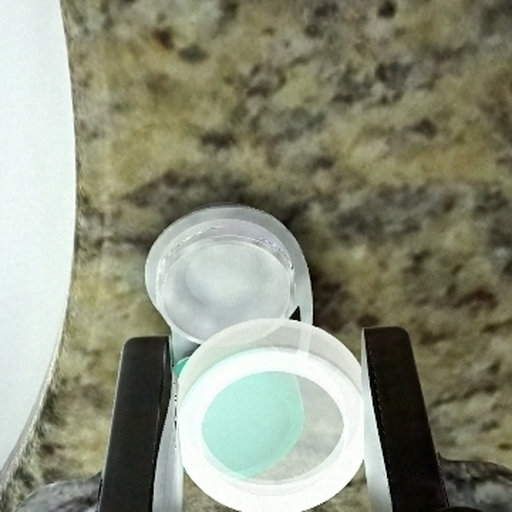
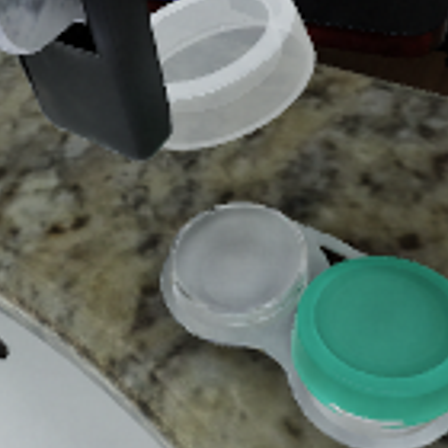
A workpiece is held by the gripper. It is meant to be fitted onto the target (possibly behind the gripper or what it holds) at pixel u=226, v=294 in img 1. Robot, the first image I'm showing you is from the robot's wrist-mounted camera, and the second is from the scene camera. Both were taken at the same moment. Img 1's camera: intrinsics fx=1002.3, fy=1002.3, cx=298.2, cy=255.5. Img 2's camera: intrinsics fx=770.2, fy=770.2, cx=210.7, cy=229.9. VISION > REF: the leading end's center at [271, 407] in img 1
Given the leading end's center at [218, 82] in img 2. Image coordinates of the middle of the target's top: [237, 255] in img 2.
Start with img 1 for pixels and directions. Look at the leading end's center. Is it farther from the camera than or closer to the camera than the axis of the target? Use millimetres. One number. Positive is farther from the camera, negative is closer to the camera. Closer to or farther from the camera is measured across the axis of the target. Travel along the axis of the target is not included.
-4.0
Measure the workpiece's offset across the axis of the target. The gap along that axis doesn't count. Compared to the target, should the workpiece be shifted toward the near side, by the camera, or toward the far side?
Toward the far side, 4.0 mm.
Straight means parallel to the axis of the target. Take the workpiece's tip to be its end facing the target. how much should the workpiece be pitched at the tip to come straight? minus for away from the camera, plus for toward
+14°
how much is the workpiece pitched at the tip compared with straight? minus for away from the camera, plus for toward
-14°
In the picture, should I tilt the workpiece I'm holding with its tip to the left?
Yes
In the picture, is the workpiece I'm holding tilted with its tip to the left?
No
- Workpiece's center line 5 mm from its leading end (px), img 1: [272, 422]
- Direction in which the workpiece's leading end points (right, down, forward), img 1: [-0.04, -0.35, 0.93]
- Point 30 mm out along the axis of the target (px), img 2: [223, 144]
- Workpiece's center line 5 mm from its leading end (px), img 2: [208, 57]
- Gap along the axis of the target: 36.9 mm
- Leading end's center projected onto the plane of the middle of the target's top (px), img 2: [235, 226]
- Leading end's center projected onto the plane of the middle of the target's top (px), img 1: [254, 274]
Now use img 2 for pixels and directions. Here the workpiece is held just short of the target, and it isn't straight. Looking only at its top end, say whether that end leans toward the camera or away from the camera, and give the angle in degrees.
Away from the camera, 6°
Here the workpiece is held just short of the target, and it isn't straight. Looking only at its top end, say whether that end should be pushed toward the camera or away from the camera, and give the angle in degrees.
Toward the camera, 6°
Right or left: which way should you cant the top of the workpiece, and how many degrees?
Right, 13 degrees
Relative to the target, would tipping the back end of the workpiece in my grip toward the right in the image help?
Yes
